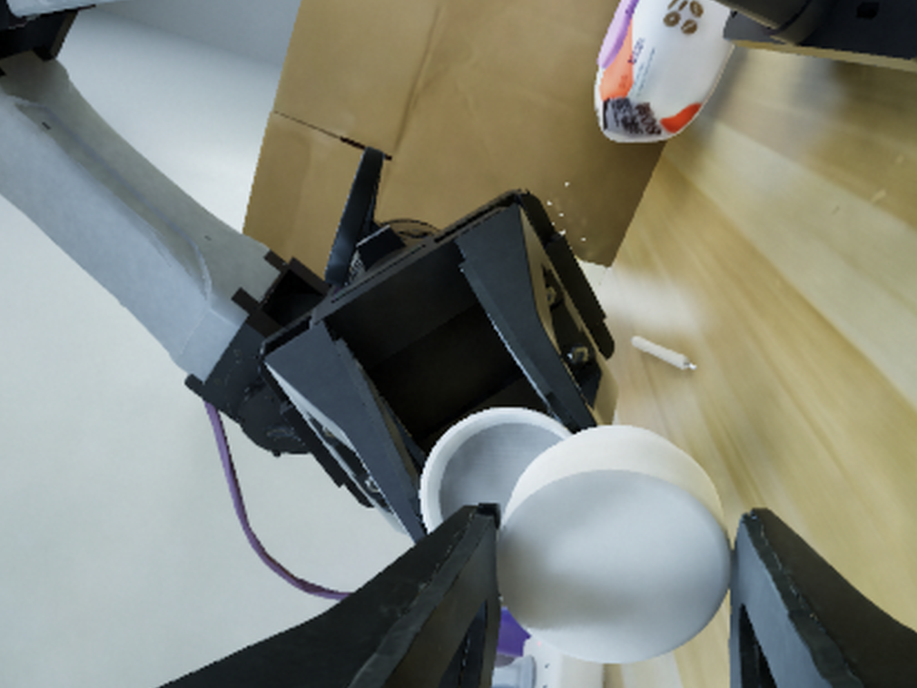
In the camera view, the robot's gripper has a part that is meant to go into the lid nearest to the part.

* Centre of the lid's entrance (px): (507, 494)
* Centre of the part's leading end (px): (616, 503)
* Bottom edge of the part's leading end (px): (618, 573)
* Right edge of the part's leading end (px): (701, 502)
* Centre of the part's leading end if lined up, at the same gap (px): (499, 491)
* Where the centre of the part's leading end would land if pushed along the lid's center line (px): (617, 505)

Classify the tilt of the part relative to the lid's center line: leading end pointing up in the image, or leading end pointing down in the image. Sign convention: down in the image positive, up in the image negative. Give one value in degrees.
-29

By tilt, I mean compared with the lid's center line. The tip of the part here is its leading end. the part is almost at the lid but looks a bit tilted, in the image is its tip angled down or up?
its tip is angled up.

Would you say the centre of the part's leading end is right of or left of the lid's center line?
Right

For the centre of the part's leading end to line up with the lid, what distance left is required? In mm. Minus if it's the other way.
20.2

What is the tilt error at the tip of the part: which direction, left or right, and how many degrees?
Right, 2°

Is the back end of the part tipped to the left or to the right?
left

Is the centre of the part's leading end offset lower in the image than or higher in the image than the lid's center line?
Lower

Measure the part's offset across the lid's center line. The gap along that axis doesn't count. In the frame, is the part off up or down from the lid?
down
